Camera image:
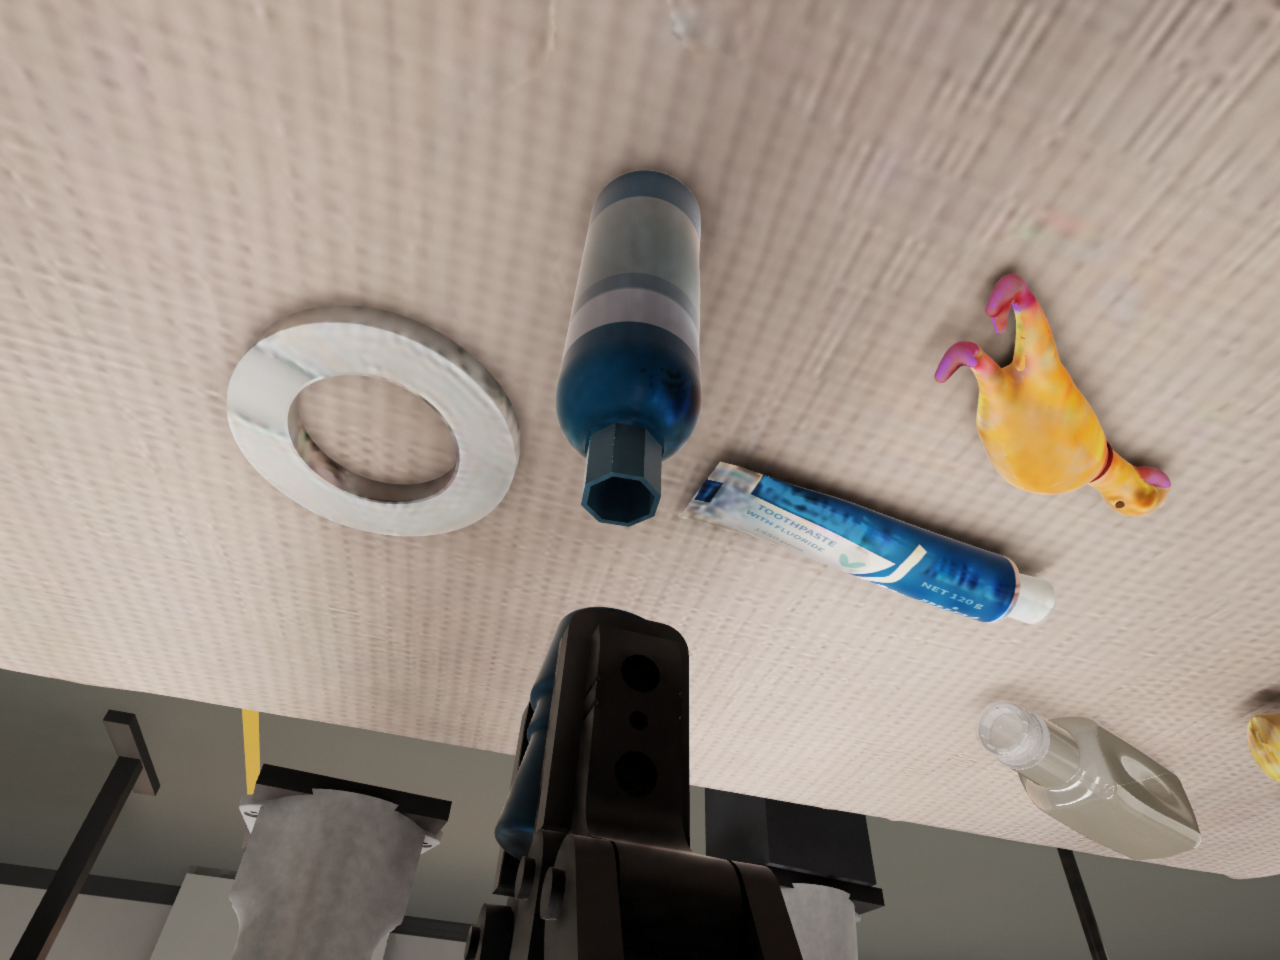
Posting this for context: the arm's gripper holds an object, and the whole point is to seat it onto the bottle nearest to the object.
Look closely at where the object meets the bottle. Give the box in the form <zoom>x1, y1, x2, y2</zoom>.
<zoom>410, 390, 740, 720</zoom>
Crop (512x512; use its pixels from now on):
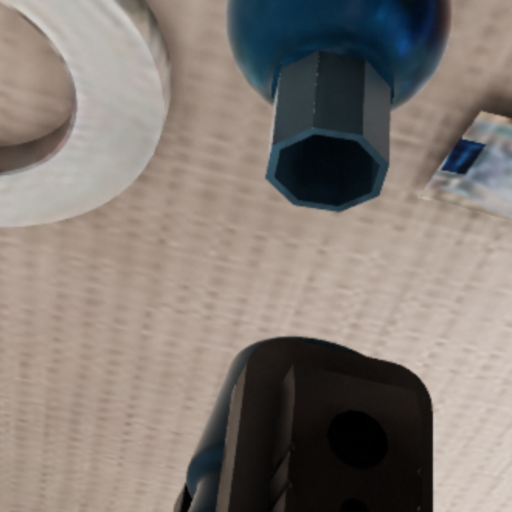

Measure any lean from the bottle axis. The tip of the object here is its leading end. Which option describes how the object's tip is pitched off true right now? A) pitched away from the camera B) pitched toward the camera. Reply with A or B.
A

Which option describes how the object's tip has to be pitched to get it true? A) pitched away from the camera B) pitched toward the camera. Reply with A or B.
B

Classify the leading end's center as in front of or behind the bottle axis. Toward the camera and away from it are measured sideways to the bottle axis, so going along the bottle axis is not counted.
Behind

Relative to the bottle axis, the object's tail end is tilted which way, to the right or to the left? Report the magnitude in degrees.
Left, 12 degrees

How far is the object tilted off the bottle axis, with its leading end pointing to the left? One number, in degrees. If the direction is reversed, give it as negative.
-12

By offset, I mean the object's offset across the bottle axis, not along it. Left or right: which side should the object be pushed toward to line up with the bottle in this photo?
left

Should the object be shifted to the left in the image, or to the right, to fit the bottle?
It should be shifted to the left.
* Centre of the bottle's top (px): (325, 171)
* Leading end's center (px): (319, 392)
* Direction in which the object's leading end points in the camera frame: [0.24, -0.65, 0.73]
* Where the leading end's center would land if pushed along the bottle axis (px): (335, 182)
